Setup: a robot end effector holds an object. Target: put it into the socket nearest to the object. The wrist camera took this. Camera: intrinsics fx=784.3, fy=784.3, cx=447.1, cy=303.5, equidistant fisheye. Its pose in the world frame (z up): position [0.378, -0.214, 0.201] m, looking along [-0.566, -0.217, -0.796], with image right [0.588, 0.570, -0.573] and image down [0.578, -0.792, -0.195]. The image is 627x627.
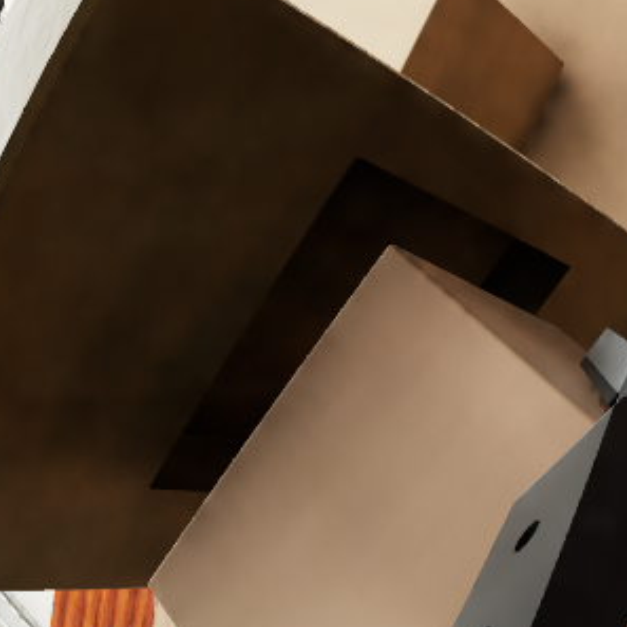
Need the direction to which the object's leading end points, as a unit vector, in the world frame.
[-0.99, -0.02, 0.13]

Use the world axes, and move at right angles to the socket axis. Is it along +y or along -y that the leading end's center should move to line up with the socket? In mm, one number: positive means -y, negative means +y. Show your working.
Move right ≈ 8.1 mm, along [0.00, 0.90, -0.43]
Move to the far side ≈ 0.6 mm, along [0.00, -0.43, -0.90]
y: 8.1 × 0.9 + 0.6 × -0.43 = 7.0 mm
Answer: -7.0

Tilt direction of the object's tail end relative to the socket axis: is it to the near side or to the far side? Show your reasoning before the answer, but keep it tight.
If it were straight, the object would be seen about 60° from end-on
It's seen about 66° from end-on
Its tail end leans 66 - 60 = 6° to the far side, so its leading end points to the near side
Answer: Far side

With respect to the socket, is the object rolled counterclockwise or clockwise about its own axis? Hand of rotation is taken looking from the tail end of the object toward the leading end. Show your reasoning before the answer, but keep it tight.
Across its leading end, its midline runs from (277, 568) to (491, 293)
Matched to the socket, that would run from (287, 567) to (484, 290)
So it's rolled about 5° clockwise
Answer: Clockwise

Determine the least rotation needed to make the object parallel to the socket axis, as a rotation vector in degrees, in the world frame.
[0, -7, -1]

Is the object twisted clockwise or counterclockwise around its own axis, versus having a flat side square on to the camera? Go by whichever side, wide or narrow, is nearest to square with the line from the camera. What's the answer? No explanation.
Counterclockwise

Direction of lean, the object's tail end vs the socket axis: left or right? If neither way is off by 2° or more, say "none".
Right

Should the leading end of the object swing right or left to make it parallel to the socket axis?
Right

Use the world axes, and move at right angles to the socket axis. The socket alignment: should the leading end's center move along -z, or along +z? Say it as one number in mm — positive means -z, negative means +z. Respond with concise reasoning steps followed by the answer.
Move right ≈ 8.1 mm, along [0.00, 0.90, -0.43]
Move to the far side ≈ 0.6 mm, along [0.00, -0.43, -0.90]
z: 8.1 × -0.43 + 0.6 × -0.9 = -4.0 mm
Answer: 4.0

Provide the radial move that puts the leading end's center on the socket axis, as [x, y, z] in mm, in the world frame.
[0.0, 7.0, -4.1]
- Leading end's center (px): (377, 441)
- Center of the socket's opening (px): (380, 367)
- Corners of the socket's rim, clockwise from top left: (356, 155), (571, 266), (397, 496), (148, 488)
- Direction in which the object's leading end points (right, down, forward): [-0.67, -0.58, 0.46]
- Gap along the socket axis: 10.8 mm
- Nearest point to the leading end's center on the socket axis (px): (417, 410)
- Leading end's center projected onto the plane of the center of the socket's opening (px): (341, 397)
